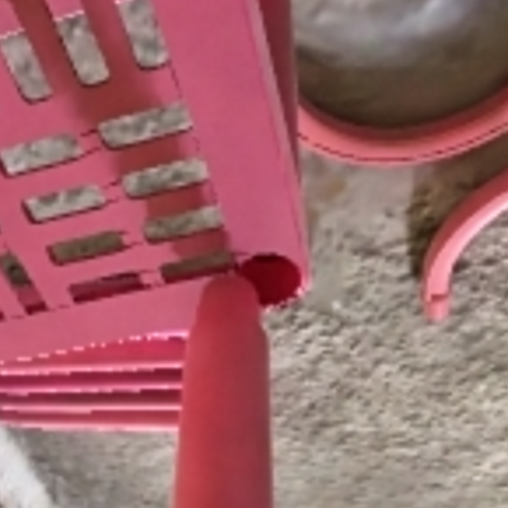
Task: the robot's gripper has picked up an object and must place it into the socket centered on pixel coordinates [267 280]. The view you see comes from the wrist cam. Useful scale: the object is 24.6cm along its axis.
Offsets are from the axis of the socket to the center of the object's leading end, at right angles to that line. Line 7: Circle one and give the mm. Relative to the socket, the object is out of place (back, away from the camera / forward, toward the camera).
Back, away from the camera, 3.0 mm

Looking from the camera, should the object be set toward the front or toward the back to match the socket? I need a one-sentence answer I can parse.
It should be set toward the front.

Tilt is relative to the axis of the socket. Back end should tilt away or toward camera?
away

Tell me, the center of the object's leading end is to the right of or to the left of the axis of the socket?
Left

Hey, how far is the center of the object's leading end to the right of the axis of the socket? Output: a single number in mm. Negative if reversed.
-12.3

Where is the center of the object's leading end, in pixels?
(229, 299)

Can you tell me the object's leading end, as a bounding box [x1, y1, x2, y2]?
[200, 273, 257, 323]

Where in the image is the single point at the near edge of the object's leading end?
(228, 273)

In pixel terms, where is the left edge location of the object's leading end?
(200, 299)

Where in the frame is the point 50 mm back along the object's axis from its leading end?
(226, 403)

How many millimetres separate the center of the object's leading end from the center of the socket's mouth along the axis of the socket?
5.0 mm

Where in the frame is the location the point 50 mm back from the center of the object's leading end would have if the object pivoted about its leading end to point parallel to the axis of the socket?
(226, 423)

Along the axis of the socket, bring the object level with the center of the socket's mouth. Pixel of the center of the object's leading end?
(229, 288)

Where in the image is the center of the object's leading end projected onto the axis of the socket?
(268, 291)
